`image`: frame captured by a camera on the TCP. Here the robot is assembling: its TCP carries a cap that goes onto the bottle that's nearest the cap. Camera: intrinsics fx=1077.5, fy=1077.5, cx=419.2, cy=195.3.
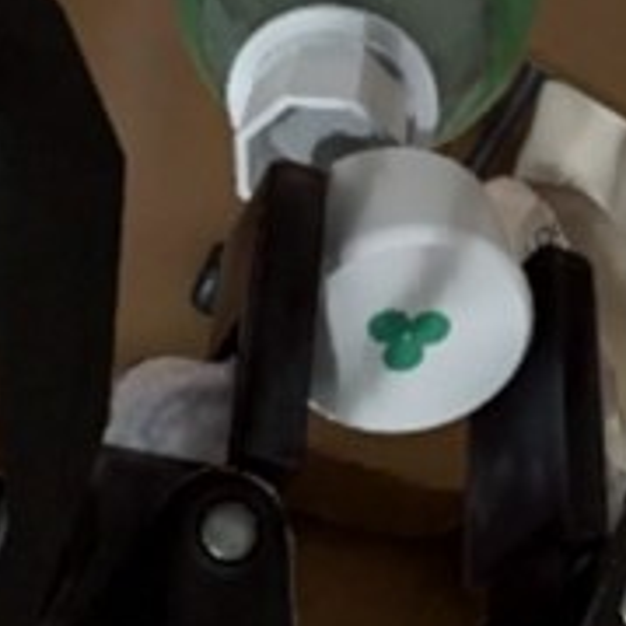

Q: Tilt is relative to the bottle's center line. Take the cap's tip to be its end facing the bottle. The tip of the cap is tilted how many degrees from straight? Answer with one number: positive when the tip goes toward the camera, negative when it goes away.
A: -4°
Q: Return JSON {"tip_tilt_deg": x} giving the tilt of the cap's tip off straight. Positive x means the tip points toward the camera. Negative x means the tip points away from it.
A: {"tip_tilt_deg": -4}
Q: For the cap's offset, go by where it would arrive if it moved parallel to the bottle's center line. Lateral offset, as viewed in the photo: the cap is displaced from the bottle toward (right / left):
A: Right
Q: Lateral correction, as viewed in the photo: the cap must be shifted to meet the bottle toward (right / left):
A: Left
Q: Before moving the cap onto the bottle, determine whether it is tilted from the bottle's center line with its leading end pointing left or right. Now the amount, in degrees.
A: Left, 10 degrees
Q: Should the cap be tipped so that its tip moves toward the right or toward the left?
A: Its tip should move toward the right.
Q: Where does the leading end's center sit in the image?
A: [387, 249]
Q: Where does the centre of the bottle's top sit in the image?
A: [318, 170]
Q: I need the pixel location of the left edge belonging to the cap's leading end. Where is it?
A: [270, 245]
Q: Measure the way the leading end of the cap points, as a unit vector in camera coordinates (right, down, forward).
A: [-0.16, -0.52, 0.84]
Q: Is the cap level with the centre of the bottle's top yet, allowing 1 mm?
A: No
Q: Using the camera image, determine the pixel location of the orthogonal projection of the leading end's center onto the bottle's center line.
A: [307, 230]
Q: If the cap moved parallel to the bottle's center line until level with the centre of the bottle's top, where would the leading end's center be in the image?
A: [392, 188]
